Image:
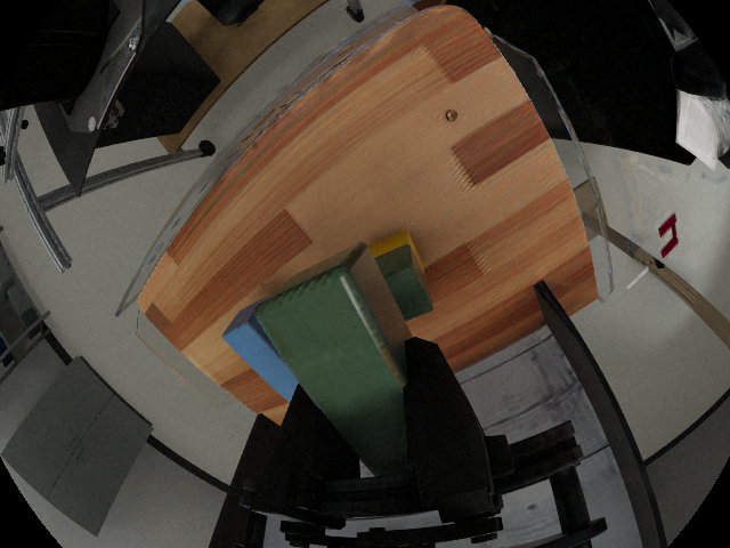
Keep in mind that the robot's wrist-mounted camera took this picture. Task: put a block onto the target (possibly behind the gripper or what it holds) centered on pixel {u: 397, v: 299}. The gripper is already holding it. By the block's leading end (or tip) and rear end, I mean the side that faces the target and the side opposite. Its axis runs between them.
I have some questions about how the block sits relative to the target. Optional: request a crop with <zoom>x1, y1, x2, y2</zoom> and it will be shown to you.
<zoom>210, 220, 510, 520</zoom>
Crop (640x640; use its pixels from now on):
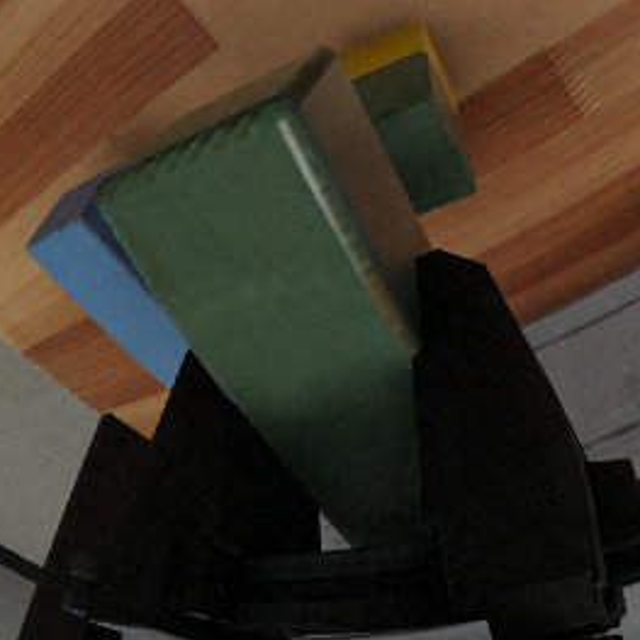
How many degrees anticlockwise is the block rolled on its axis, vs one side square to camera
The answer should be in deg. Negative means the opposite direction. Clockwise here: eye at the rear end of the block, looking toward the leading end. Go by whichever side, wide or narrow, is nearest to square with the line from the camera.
35
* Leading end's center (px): (370, 302)
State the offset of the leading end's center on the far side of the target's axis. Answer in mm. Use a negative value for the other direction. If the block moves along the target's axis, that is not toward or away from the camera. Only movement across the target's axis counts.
-0.4
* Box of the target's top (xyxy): [312, 92, 483, 236]
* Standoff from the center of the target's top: 43.0 mm
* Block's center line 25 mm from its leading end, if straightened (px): (363, 421)
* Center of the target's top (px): (399, 170)
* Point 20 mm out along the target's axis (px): (400, 223)
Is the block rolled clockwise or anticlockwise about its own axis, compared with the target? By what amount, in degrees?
Clockwise, 3 degrees
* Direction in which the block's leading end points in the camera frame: [0.17, -0.30, 0.94]
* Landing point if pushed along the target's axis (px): (376, 168)
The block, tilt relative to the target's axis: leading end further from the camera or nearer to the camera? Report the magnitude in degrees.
Further, 11 degrees
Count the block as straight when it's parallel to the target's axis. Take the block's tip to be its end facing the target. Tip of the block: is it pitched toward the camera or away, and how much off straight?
Away, 11°
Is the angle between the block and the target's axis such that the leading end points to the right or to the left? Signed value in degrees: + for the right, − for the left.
5
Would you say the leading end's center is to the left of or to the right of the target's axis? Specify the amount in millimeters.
Left, 5.5 mm
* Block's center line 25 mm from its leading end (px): (349, 401)
